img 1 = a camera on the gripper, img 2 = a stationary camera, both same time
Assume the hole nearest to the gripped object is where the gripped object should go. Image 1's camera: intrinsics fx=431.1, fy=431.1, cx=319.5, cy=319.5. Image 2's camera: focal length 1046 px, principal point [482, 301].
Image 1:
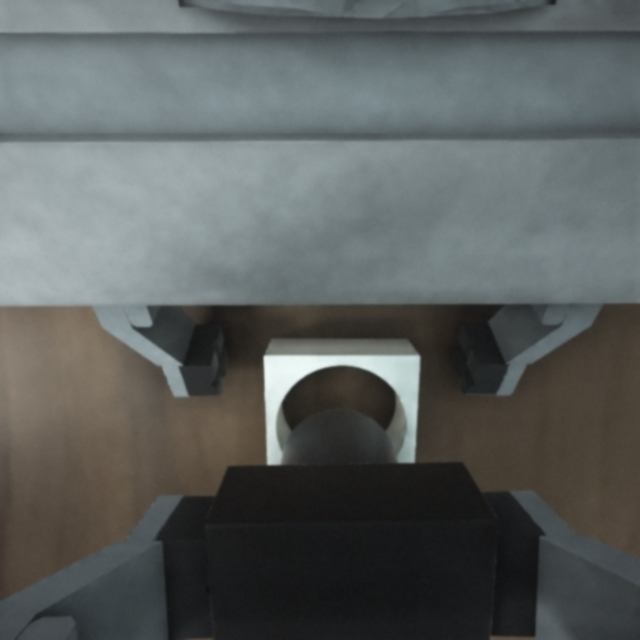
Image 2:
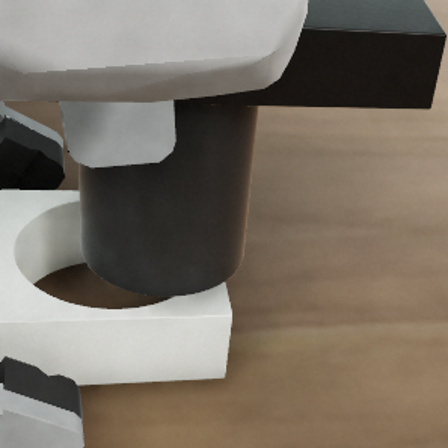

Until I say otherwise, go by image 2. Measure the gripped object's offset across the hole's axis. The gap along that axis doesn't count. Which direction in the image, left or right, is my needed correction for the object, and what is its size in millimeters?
Left, 11.2 mm
